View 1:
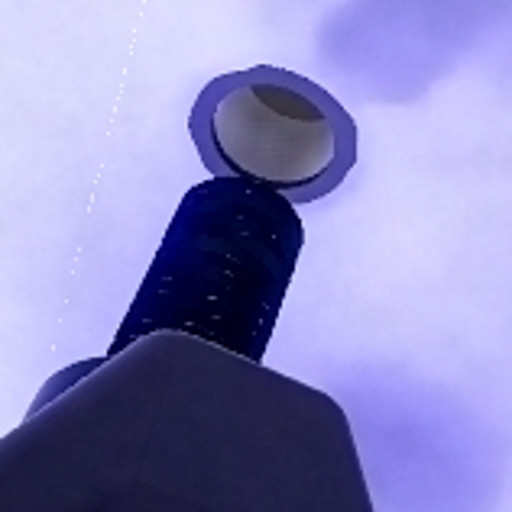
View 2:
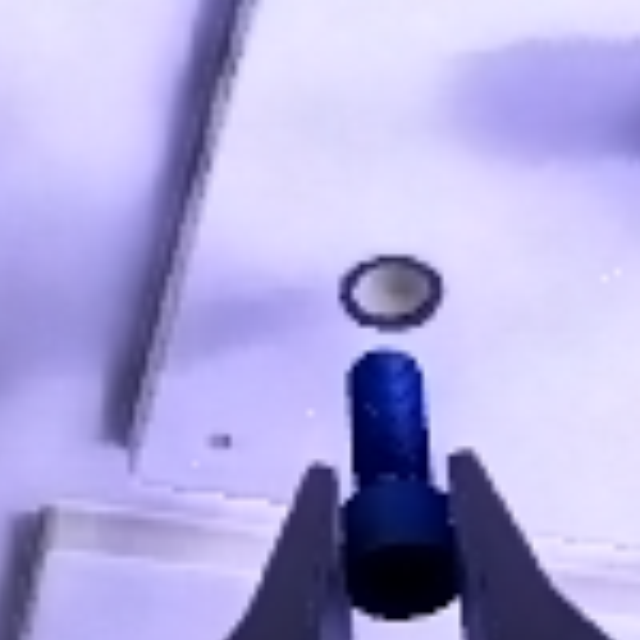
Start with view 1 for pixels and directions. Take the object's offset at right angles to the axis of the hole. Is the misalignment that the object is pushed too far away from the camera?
No
